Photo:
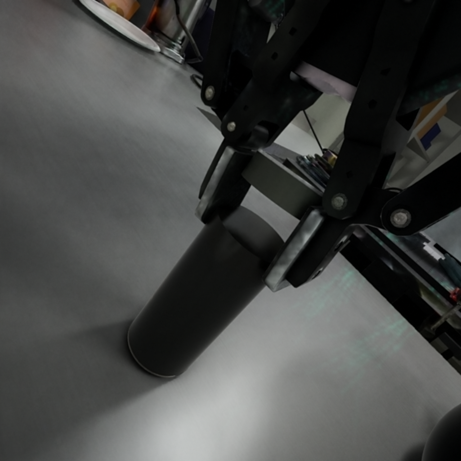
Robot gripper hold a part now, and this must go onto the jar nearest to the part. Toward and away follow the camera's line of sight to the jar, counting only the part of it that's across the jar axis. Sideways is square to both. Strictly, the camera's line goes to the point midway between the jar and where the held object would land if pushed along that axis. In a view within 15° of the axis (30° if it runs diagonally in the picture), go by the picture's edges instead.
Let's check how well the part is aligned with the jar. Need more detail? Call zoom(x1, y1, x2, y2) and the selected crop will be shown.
zoom(190, 140, 380, 330)
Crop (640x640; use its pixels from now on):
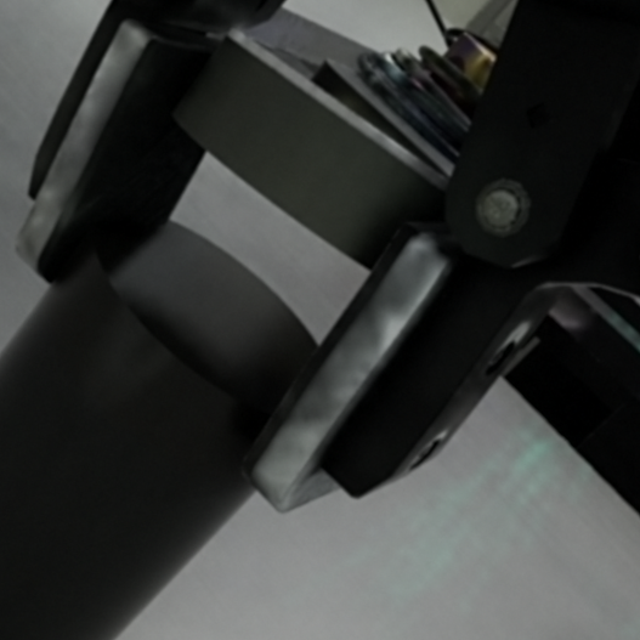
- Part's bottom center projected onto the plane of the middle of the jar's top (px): (218,305)
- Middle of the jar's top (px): (219,308)
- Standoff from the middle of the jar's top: 18 mm
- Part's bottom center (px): (302,205)

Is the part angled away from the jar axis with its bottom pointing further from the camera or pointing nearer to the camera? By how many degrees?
Nearer, 10°
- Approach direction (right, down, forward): [-0.57, 0.71, 0.41]

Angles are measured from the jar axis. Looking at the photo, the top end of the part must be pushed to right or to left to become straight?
right

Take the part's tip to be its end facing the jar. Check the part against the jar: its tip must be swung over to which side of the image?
Left
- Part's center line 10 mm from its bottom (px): (350,140)
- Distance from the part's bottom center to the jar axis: 1 mm
